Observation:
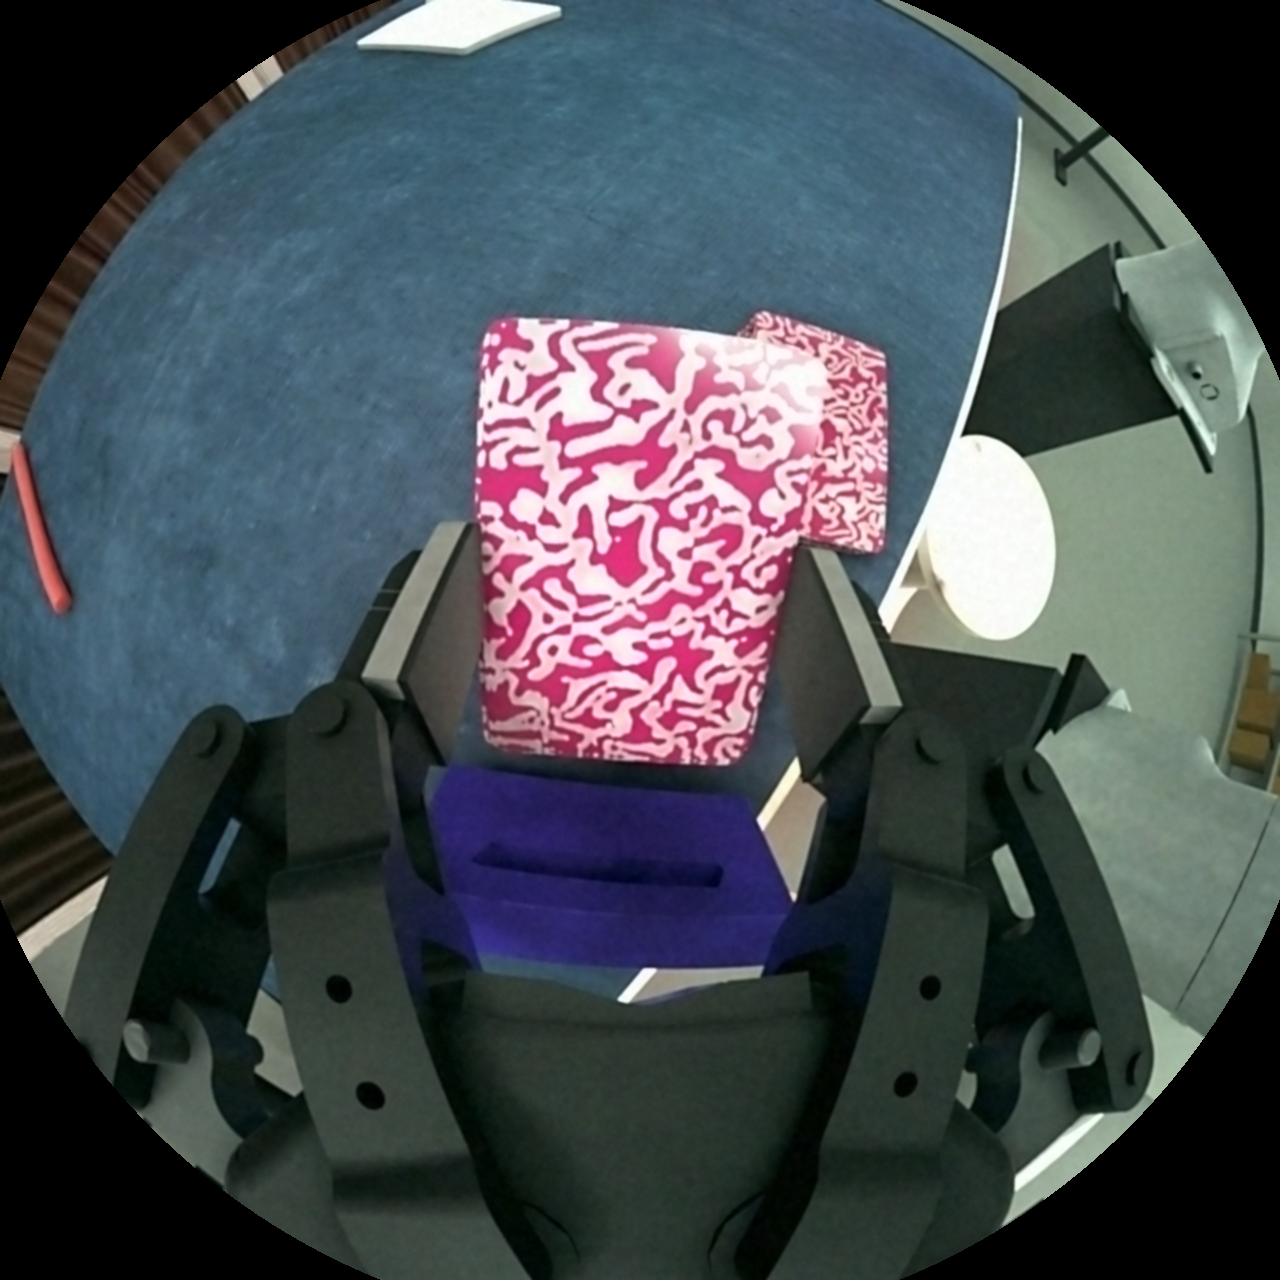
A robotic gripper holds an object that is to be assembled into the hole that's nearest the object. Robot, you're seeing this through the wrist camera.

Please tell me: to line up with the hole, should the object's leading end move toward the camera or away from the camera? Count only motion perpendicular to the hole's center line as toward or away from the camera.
Toward
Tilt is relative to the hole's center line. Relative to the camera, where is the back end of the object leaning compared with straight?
Toward the camera
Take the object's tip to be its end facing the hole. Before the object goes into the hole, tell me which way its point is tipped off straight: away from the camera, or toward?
Away
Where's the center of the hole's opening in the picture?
(601, 868)
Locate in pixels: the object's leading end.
(619, 755)
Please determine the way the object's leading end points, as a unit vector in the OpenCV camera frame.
[-0.08, 0.89, 0.45]
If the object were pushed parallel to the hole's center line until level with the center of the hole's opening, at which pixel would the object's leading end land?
(602, 857)
